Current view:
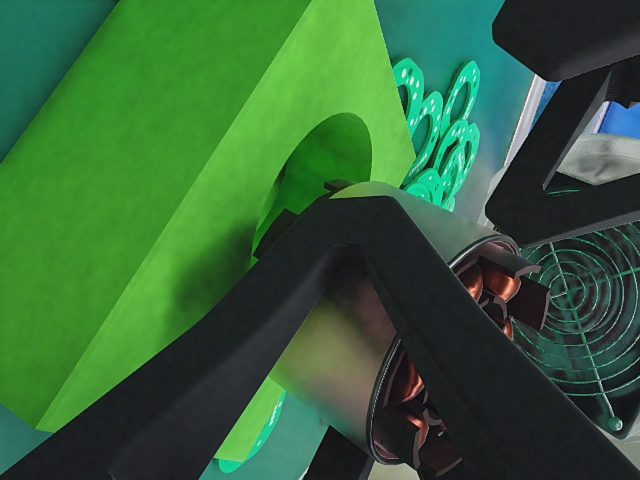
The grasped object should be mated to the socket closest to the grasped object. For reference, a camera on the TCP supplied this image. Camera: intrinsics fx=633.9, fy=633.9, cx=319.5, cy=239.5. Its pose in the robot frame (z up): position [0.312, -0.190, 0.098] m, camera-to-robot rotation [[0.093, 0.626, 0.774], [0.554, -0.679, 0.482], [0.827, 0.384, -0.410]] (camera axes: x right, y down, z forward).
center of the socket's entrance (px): [317, 215]
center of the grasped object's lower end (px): [315, 271]
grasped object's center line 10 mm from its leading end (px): [351, 293]
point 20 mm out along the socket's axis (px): [396, 251]
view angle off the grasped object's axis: 56°
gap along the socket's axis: 7.9 mm
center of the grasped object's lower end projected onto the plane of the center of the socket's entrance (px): [284, 256]
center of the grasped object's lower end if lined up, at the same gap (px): [347, 229]
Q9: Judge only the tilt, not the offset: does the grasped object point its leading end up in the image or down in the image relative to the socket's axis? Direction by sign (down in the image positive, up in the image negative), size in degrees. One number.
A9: -3
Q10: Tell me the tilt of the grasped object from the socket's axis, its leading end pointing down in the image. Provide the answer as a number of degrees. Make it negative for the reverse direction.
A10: -3
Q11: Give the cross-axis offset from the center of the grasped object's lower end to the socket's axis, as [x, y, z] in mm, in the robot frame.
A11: [-0.5, 12.6, 0.0]
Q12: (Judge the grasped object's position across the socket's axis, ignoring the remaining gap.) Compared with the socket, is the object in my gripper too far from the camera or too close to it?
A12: It's too close to the camera.
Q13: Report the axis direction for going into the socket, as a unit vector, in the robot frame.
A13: [0.00, 0.00, -1.00]
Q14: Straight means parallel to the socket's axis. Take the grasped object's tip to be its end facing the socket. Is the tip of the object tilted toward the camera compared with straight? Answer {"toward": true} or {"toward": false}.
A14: {"toward": false}
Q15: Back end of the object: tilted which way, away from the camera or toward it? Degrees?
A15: Toward the camera, 11°
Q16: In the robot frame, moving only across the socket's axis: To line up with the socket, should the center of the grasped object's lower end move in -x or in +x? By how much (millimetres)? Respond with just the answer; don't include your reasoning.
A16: 0.5 mm -x
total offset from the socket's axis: 12.6 mm
